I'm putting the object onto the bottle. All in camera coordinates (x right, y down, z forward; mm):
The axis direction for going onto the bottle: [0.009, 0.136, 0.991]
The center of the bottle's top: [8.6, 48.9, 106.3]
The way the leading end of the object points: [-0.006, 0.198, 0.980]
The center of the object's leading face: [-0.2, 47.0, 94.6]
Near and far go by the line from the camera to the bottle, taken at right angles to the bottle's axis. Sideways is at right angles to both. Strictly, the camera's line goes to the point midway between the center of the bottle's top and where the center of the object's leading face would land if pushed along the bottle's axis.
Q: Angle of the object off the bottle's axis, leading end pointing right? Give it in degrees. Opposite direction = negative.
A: -1

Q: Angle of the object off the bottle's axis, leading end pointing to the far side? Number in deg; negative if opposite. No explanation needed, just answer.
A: 3

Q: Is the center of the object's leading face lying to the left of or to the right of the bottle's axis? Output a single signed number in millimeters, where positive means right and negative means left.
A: -8.7

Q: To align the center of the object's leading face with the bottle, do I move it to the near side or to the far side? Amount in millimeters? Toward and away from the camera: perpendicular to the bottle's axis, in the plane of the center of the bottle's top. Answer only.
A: 1.2 mm to the far side
